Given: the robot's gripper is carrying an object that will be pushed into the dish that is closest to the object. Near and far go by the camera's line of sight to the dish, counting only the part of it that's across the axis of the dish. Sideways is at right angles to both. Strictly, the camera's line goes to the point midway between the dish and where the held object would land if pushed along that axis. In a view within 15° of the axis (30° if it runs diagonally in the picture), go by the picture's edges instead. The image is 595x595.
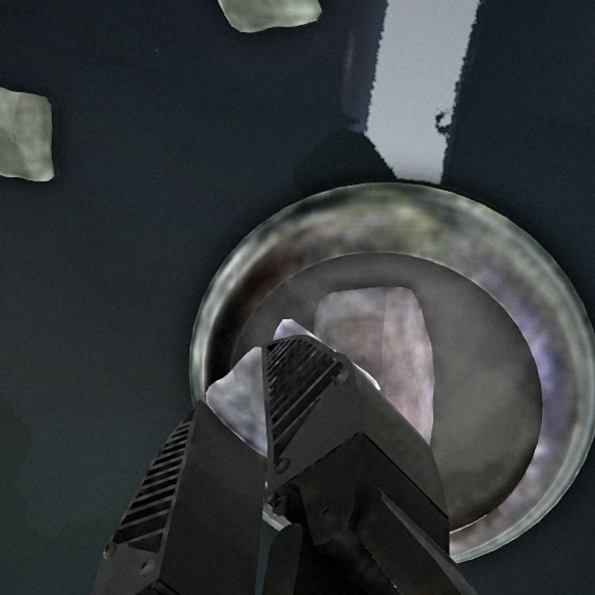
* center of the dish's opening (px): [378, 408]
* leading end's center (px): [266, 407]
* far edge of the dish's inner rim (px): [315, 531]
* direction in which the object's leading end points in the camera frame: [0.08, -0.33, 0.94]
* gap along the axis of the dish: 10.9 mm
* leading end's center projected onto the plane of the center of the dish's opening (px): [276, 392]
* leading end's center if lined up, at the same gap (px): [373, 424]
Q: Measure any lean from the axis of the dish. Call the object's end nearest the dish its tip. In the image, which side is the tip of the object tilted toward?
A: Left
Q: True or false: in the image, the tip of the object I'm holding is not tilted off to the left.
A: False
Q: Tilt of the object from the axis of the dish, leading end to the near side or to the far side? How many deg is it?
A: 0°
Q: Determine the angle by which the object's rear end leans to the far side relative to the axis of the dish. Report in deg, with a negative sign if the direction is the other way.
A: 0
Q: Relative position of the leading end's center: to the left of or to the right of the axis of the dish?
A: left
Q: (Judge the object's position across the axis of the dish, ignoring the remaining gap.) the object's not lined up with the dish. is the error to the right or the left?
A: to the left
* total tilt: 8°
